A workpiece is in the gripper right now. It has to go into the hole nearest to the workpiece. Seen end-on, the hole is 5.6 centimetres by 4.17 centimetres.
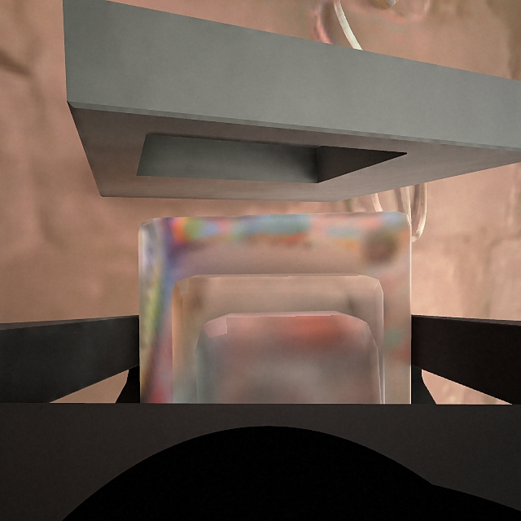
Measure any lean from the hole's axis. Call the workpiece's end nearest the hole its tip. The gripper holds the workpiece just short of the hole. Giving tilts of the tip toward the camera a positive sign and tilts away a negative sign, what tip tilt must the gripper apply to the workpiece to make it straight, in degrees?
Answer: +2°
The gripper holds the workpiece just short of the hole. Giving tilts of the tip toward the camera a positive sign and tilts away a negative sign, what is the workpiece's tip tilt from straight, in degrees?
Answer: -2°
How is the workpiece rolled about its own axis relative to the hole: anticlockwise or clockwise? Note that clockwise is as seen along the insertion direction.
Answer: Anticlockwise
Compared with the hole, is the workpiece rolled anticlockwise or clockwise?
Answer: Anticlockwise
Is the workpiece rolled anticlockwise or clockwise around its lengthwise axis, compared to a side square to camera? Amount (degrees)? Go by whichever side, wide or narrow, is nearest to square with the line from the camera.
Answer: Clockwise, 1°
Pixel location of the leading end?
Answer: (272, 222)
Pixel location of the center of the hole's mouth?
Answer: (259, 165)
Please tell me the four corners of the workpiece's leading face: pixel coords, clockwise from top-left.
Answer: (138, 217), (409, 208), (359, 225), (184, 232)
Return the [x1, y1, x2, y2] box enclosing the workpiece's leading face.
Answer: [138, 208, 409, 232]
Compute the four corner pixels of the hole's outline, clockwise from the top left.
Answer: (146, 130), (410, 152), (317, 183), (136, 175)
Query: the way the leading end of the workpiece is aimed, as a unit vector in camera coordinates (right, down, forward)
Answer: [-0.03, -1.00, -0.01]
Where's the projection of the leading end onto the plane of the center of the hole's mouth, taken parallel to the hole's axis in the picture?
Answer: (270, 165)
